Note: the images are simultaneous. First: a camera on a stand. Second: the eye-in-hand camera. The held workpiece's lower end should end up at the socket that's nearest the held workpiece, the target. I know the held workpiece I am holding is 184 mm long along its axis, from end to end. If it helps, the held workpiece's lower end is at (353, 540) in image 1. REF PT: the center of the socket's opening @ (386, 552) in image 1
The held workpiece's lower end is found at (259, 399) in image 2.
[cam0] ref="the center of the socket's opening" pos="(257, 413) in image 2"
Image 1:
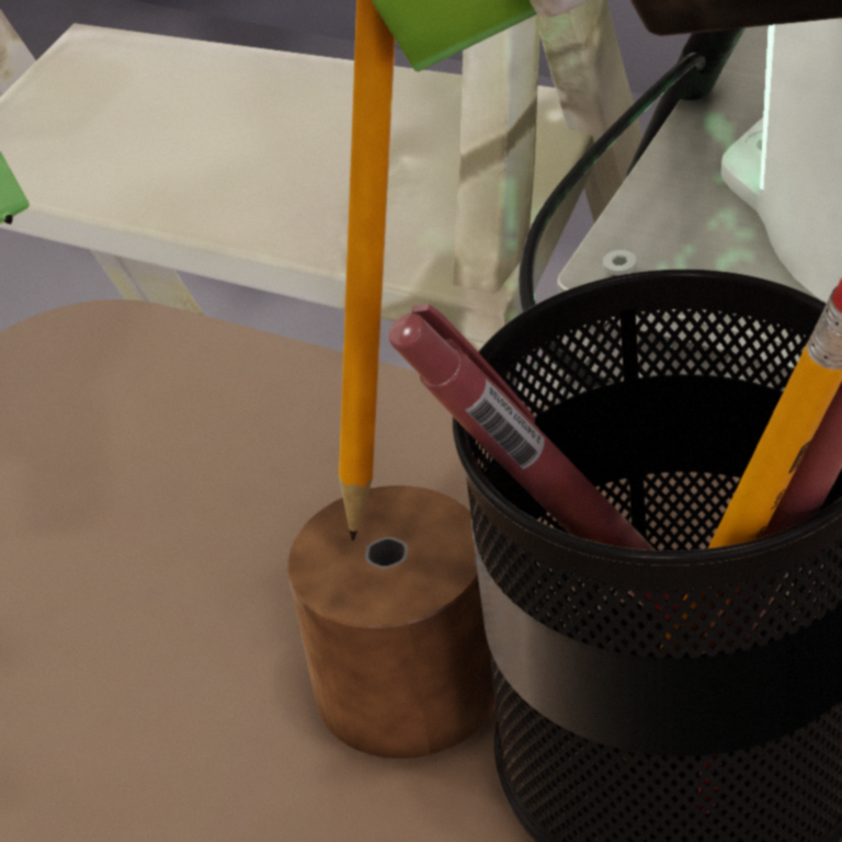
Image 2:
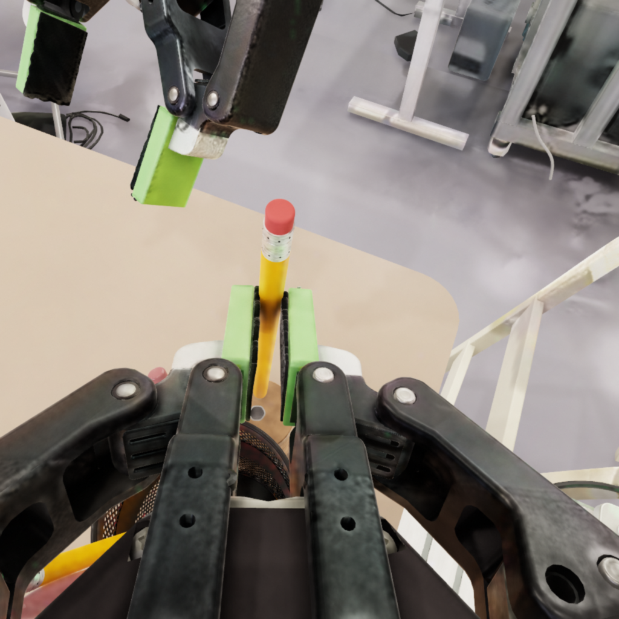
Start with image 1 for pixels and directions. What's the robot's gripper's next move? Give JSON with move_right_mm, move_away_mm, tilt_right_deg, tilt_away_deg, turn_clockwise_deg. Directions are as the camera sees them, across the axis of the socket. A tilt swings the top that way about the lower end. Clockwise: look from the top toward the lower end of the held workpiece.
{"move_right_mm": 6.6, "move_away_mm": -2.4, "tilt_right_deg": -10, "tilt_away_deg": -1, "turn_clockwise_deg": 0}
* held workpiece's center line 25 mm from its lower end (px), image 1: (356, 450)
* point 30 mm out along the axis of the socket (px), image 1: (368, 448)
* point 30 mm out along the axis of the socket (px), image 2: (255, 392)
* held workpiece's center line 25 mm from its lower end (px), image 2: (260, 388)
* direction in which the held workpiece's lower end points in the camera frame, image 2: [-0.12, 0.40, 0.91]
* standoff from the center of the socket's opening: 3.0 mm
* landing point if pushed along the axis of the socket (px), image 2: (259, 401)
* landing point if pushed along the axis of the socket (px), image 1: (354, 550)
